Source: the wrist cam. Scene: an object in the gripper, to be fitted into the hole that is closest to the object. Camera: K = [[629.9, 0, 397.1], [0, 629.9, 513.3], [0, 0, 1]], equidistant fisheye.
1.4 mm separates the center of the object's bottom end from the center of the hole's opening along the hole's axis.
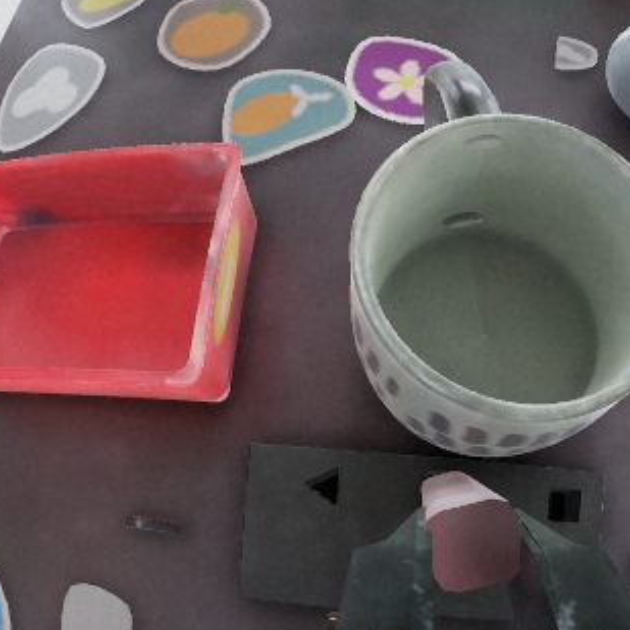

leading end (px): (447, 494)
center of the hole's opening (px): (447, 495)
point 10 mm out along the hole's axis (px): (449, 493)
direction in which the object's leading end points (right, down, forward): [0.03, -0.11, 0.99]
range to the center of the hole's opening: 22.3 cm
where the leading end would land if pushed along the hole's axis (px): (446, 494)
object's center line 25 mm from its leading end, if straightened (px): (453, 491)
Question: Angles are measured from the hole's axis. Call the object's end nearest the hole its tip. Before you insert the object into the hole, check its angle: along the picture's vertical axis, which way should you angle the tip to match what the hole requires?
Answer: Down
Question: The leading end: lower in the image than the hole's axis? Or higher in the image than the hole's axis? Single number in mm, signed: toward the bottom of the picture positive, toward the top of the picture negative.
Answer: 0.0
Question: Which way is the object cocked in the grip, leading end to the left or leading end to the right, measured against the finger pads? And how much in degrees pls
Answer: 0°
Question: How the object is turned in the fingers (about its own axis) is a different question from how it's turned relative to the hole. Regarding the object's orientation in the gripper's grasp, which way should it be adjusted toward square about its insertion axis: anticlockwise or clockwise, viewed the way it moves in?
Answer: Clockwise
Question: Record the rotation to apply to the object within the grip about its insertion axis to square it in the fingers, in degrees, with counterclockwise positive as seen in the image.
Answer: -16°
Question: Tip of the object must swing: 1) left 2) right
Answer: 1
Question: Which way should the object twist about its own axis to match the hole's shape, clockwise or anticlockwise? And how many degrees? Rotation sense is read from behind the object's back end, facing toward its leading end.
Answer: 18° clockwise
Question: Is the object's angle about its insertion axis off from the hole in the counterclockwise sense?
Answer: Yes.
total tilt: 7°
